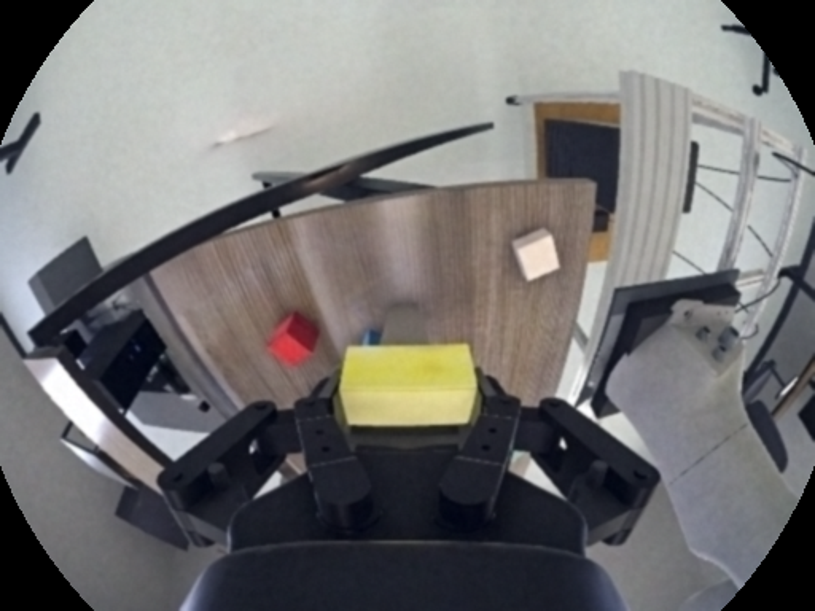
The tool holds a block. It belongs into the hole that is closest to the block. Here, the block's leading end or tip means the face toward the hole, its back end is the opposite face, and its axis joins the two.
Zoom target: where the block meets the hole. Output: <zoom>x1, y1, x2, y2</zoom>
<zoom>250, 260, 500, 510</zoom>
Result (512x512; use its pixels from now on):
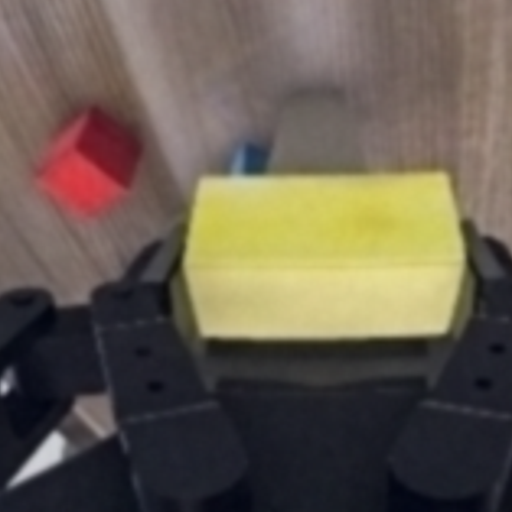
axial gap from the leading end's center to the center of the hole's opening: 10.0 mm
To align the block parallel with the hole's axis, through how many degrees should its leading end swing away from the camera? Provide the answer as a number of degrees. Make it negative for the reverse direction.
1
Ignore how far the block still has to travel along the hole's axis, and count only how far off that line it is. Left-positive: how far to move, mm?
1.6 mm
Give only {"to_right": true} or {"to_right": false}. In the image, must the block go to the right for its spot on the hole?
{"to_right": false}
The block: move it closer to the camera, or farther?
Farther
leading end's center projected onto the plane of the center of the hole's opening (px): [323, 316]
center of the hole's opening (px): [317, 306]
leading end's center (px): [323, 294]
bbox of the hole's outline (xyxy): [191, 256, 443, 355]
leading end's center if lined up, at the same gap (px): [317, 284]
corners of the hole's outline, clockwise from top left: [206, 256], [427, 257], [443, 355], [191, 355]
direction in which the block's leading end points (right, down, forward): [0.02, 0.82, 0.57]
